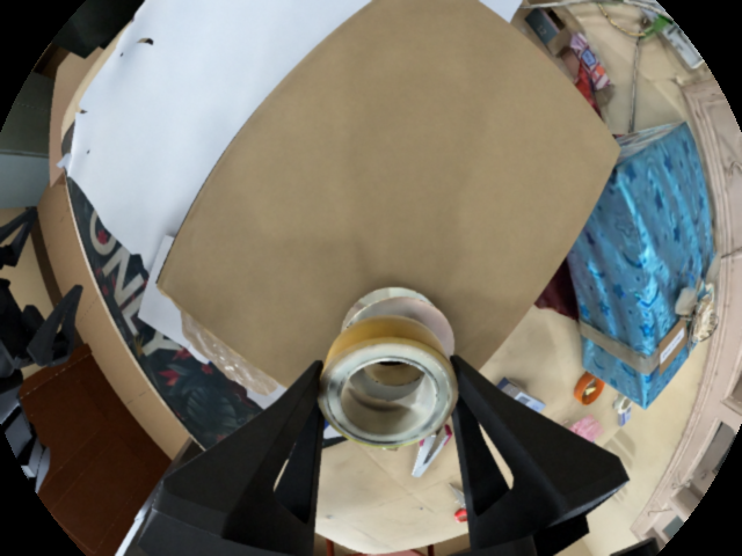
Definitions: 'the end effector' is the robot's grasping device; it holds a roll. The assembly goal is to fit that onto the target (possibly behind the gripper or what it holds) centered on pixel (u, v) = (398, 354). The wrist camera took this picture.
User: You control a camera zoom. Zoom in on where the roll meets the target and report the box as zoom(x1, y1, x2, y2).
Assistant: zoom(260, 220, 500, 460)
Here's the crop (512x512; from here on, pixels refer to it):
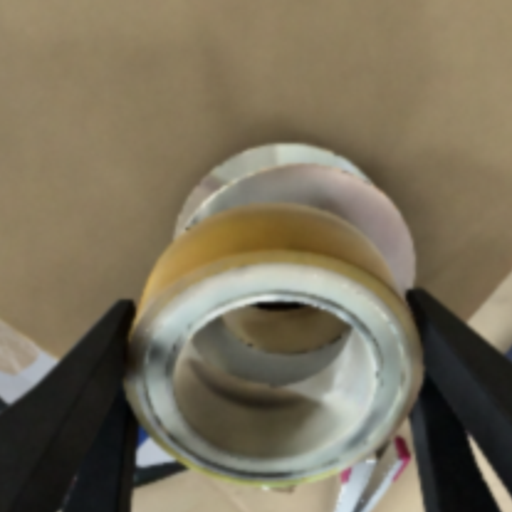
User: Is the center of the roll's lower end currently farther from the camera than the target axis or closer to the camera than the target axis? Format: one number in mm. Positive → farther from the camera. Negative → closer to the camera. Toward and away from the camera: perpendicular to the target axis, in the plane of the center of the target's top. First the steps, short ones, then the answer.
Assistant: Leading end at (270, 320), target at (295, 286)
Gap along the axis ≈ 7.4 mm
Pushed straight on, it lands at (267, 303)
Its miss has a component of 10.6 px farther from the camera
Scale that way ≈ 4.08 px/mm
Offset = 10.6 / 4.08 = 2.6 mm
Answer: 2.6
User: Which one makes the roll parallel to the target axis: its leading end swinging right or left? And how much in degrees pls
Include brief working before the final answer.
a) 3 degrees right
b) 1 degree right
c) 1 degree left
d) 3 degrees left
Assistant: Leading end at (270, 320)
20 mm back along its center line: (274, 378)
If it were straight, that would be at (281, 378)
The difference has a component of 6.9 px left
At about 5.84 px/mm, that's 6.9 / 5.84 = 1.2 mm
Its back end leans asin(1.2 / 20) = 3° that way, so its leading end points right
Answer: d
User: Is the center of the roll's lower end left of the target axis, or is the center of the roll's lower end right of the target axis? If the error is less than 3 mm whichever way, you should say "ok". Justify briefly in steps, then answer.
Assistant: Leading end at (270, 320), target at (295, 286)
Gap along the axis ≈ 7.4 mm
Pushed straight on, it lands at (267, 303)
Its miss has a component of 31.1 px left
Scale that way ≈ 4.72 px/mm
Offset = 31.1 / 4.72 = 6.6 mm
Answer: left
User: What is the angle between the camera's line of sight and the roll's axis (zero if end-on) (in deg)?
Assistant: 31 degrees
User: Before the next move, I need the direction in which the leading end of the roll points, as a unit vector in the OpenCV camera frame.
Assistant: [0.02, -0.20, 0.98]
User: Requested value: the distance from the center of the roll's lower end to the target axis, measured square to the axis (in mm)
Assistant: 7.1 mm
